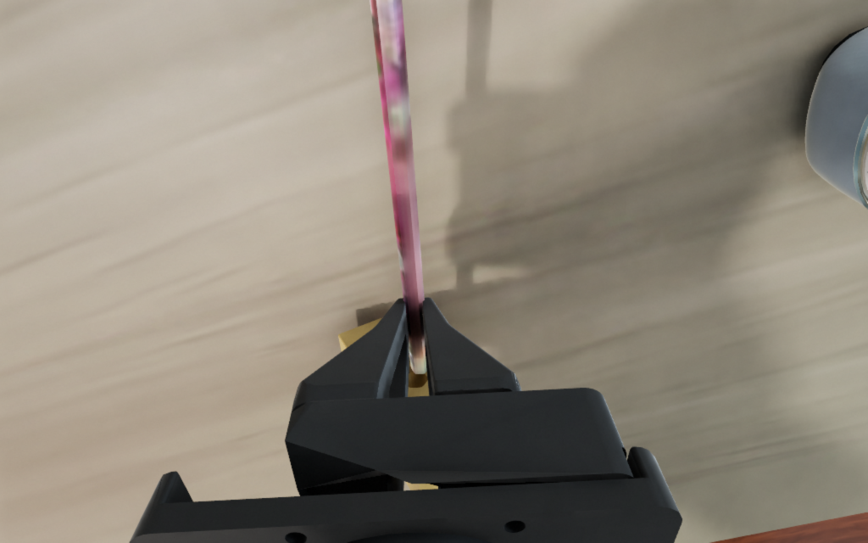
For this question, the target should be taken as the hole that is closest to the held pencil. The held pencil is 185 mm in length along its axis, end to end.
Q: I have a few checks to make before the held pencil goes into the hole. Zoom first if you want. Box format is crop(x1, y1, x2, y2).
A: crop(350, 300, 470, 420)
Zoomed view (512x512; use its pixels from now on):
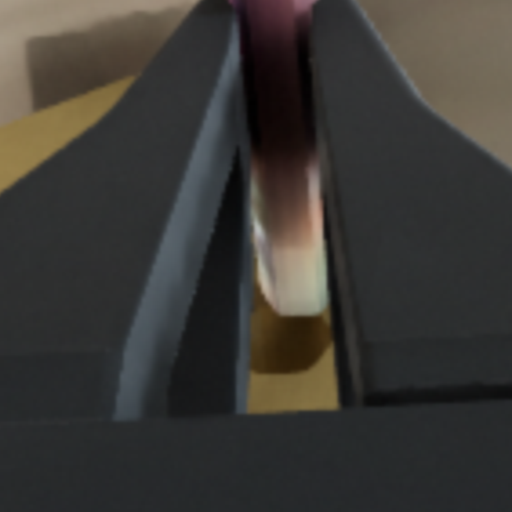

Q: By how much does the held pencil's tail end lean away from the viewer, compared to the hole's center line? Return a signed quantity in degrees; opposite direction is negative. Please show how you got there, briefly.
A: If it were straight, the held pencil would be seen about 46° from end-on
It's seen about 39° from end-on
Its tail end leans 46 - 39 = 7° toward the viewer, so its leading end points away from the viewer
Answer: -7

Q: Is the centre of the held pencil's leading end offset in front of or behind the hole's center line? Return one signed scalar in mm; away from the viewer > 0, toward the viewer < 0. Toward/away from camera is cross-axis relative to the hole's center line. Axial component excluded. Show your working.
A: Leading end at [300, 290], hole at [282, 338]
Gap along the axis ≈ 3.0 mm
Pushed straight in, it lands at [302, 312]
Its miss has a component of 23.8 px away from the viewer
Scale that way ≈ 7.51 px/mm
Offset = 23.8 / 7.51 = 3.2 mm
Answer: +3.2

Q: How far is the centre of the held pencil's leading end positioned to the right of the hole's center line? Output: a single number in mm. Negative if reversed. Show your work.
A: Leading end at [300, 290], hole at [282, 338]
Gap along the axis ≈ 3.0 mm
Pushed straight in, it lands at [302, 312]
Its miss has a component of 22.4 px to the right
Scale that way ≈ 10.39 px/mm
Offset = 22.4 / 10.39 = 2.2 mm
Answer: +2.2
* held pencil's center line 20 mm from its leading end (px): [287, 149]
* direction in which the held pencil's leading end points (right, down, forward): [0.04, 0.76, 0.65]
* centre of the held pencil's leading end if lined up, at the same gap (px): [280, 316]
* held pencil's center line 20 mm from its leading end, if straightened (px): [286, 131]
